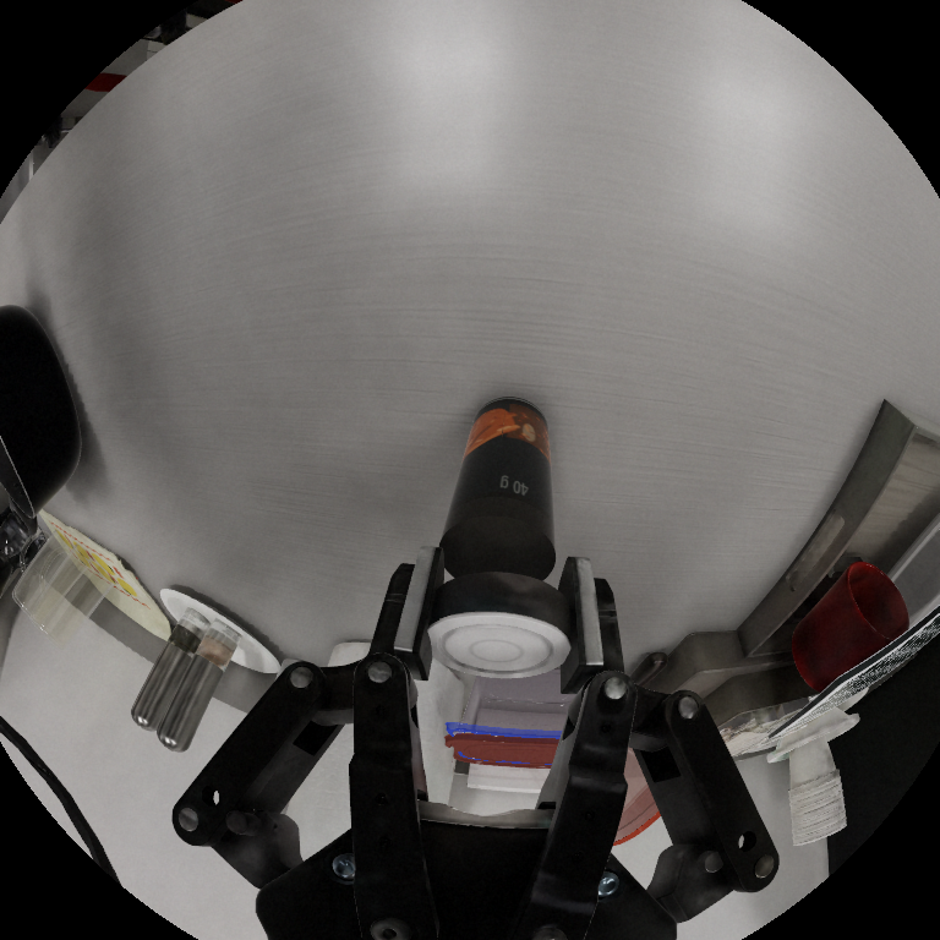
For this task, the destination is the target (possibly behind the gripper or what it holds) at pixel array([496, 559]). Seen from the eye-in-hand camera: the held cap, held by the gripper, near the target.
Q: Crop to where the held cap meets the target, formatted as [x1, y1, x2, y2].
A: [370, 430, 600, 660]
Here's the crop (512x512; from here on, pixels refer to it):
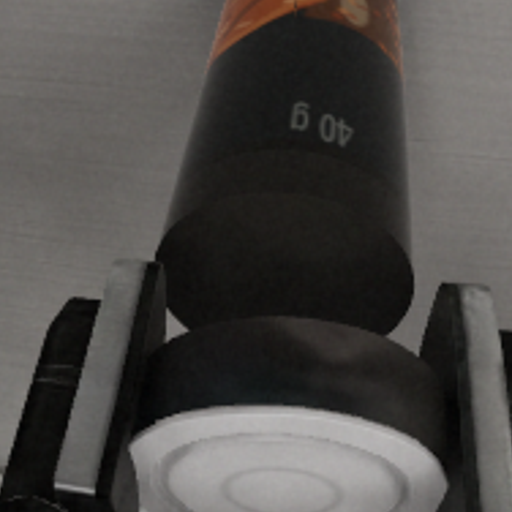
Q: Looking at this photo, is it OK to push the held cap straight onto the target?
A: No. Move the held cap 2.9 mm to the left and 3.8 mm away from the viewer. Then slide it straight on.
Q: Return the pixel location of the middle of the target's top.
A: (282, 288)
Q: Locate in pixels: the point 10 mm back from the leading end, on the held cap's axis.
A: (283, 475)
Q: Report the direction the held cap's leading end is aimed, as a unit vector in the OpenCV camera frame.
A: [0.12, -0.60, 0.79]
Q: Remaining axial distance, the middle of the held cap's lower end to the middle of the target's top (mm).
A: 24.0 mm
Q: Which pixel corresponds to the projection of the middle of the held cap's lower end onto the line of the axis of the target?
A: (266, 421)
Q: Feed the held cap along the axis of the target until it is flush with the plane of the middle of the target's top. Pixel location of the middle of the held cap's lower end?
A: (303, 273)
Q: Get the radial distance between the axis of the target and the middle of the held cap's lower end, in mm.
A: 4.8 mm
